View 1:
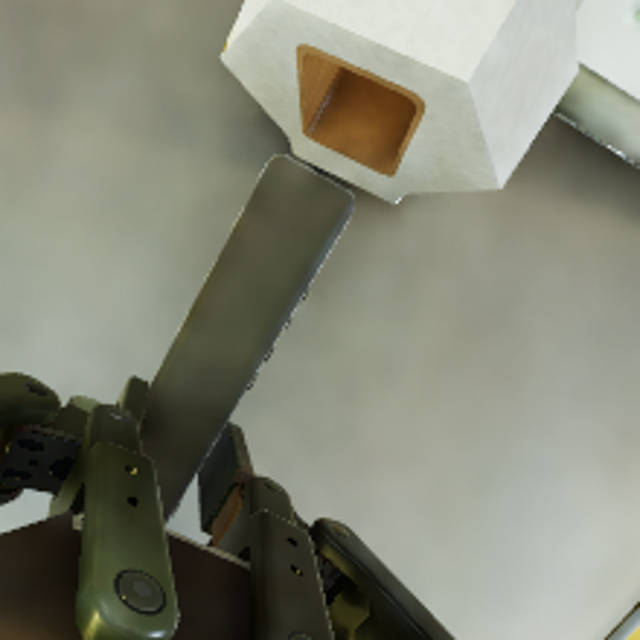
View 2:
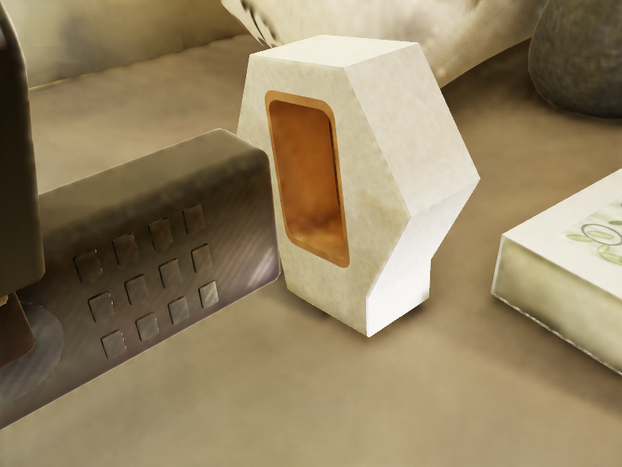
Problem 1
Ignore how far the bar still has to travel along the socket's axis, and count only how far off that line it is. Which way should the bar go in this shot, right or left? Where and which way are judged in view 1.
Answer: It should go right.
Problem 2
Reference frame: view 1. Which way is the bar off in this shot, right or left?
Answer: It's off to the left.
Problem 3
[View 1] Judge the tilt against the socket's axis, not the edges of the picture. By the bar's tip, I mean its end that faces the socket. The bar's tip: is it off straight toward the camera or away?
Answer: Toward, by 1.5°.
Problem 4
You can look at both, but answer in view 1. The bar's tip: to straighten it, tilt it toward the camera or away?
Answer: Away, by 1.5°.
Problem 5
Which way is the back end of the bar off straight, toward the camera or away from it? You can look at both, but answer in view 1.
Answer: Away from the camera, by 1.5°.
